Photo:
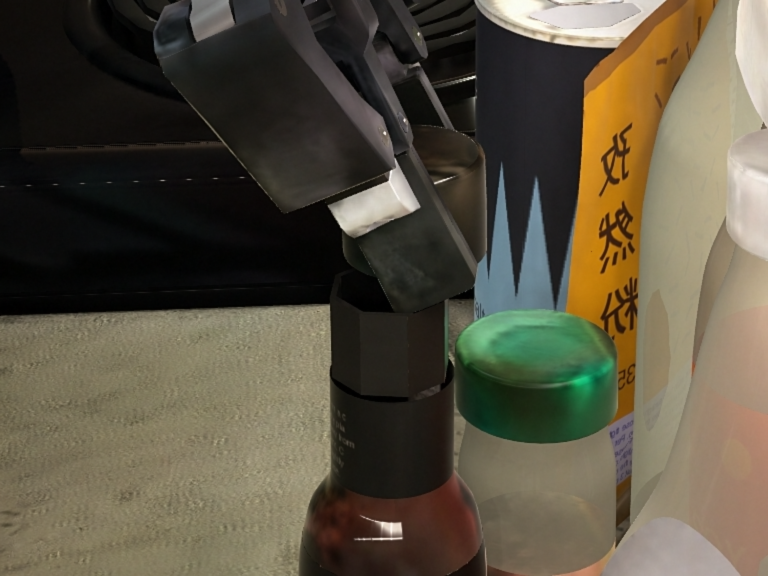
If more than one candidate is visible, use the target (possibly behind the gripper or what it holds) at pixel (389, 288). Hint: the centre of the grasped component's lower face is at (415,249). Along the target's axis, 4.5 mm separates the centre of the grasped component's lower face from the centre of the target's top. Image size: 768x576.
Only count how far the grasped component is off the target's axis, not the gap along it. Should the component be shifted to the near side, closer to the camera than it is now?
Yes
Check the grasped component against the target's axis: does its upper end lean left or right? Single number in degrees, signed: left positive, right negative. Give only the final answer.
1
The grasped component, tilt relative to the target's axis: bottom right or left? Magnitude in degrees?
right, 1°
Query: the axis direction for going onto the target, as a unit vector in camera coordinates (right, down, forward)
[0.01, 0.88, 0.47]
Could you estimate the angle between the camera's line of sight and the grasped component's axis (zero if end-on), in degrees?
63°
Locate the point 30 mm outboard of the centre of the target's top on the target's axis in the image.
(387,173)
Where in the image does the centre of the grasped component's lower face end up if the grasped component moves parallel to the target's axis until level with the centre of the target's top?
(415,266)
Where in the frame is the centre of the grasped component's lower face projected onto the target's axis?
(389,270)
